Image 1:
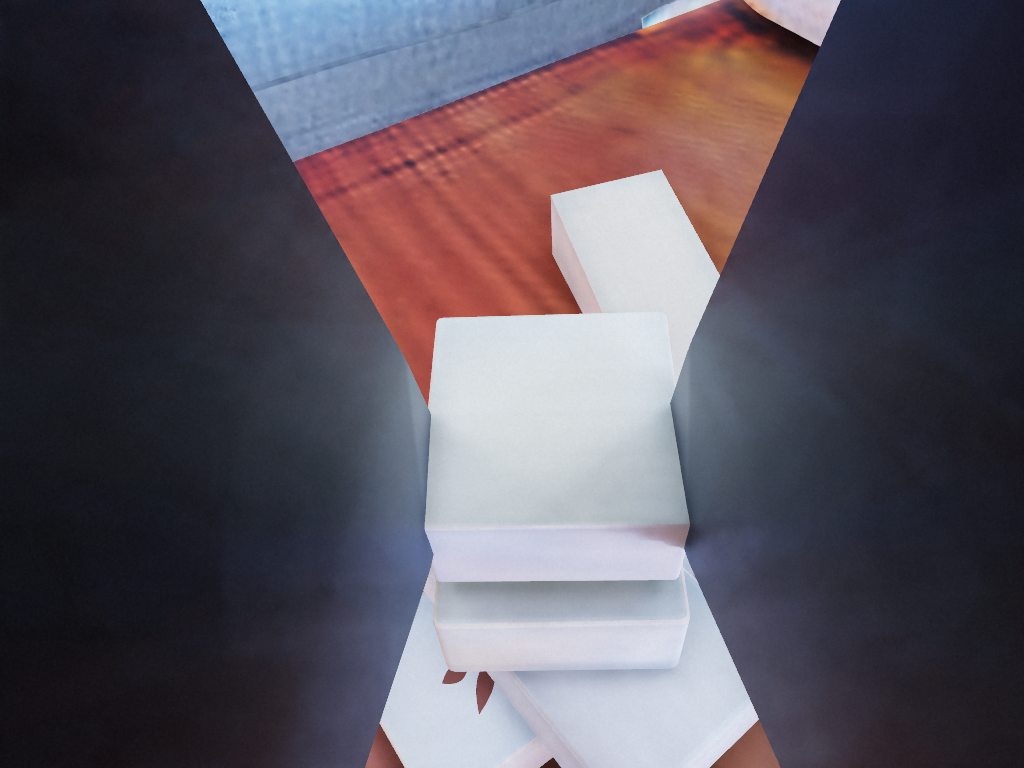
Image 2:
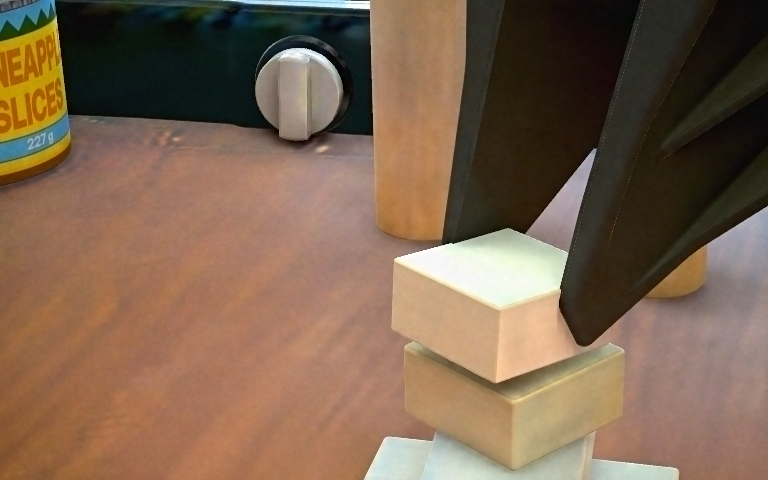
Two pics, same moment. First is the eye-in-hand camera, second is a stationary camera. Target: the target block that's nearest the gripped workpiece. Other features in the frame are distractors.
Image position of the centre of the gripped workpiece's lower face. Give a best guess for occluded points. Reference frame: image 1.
[554, 473]
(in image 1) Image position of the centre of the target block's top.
[556, 514]
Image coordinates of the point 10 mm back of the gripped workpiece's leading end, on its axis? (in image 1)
[552, 431]
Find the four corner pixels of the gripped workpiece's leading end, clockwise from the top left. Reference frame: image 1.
[450, 384], [656, 379], [679, 581], [434, 583]
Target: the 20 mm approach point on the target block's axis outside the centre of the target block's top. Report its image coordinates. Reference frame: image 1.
[553, 418]
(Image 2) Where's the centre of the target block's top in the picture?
[514, 346]
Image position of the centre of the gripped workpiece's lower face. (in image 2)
[499, 337]
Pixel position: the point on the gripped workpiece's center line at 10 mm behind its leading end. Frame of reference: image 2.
[502, 288]
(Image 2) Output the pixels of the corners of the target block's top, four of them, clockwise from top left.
[400, 345], [513, 298], [629, 348], [515, 402]
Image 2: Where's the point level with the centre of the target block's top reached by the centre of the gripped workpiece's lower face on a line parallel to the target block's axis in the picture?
[499, 353]
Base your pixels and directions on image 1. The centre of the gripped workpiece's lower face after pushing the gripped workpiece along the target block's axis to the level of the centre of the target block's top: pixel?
[554, 488]
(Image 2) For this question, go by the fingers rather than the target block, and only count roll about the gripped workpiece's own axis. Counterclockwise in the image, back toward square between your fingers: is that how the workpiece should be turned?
Yes
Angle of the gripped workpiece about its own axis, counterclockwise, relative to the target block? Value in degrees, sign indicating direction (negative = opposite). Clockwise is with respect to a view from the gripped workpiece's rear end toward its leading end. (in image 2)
-1
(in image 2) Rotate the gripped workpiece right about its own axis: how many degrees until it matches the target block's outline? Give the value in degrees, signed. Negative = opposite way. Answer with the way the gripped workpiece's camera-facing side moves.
1
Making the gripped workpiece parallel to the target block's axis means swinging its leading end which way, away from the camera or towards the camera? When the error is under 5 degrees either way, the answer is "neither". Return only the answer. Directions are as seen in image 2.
neither
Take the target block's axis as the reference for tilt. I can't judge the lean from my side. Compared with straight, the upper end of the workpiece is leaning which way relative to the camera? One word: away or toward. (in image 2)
away
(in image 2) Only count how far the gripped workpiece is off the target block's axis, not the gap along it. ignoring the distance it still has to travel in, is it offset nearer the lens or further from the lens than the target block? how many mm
nearer the lens, 2.9 mm
